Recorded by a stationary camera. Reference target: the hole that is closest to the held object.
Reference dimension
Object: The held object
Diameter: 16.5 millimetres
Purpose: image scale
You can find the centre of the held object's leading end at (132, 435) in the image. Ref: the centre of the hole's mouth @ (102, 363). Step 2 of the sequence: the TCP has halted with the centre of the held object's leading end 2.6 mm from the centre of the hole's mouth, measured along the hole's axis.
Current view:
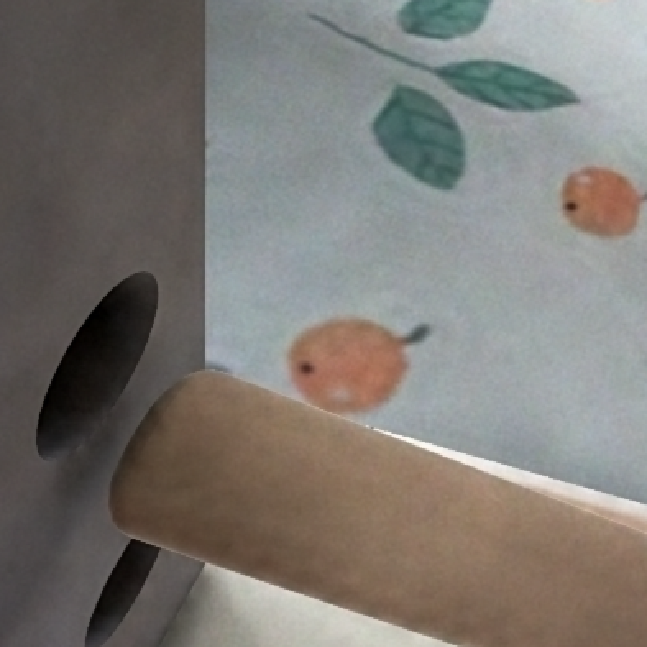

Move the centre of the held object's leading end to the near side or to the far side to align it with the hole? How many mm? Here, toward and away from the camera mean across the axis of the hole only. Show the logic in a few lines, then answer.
Leading end at (132, 435), hole at (102, 363)
Gap along the axis ≈ 2.6 mm
Pushed straight in, it lands at (105, 426)
Its miss has a component of 33.0 px to the far side
Scale that way ≈ 3.69 px/mm
Offset = 33.0 / 3.69 = 8.9 mm
So: Near side, 8.9 mm
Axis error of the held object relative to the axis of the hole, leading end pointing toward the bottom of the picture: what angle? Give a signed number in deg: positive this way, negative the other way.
-3
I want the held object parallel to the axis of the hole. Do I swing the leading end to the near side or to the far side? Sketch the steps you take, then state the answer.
If it were straight, the held object would be seen about 74° from end-on
It's seen about 80° from end-on
Its rear end leans 80 - 74 = 6° to the far side, so its leading end points to the near side
So: Far side
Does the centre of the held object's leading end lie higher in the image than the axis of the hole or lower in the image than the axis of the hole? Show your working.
Leading end at (132, 435), hole at (102, 363)
Gap along the axis ≈ 2.6 mm
Pushed straight in, it lands at (105, 426)
Its miss has a component of 60.0 px toward the bottom of the picture
Scale that way ≈ 11.82 px/mm
Offset = 60.0 / 11.82 = 5.1 mm
So: Lower
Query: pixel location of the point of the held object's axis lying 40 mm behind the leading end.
(516, 572)
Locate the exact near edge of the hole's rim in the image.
(66, 349)
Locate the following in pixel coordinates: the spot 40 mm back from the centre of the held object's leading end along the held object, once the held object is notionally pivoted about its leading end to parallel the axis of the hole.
(528, 557)
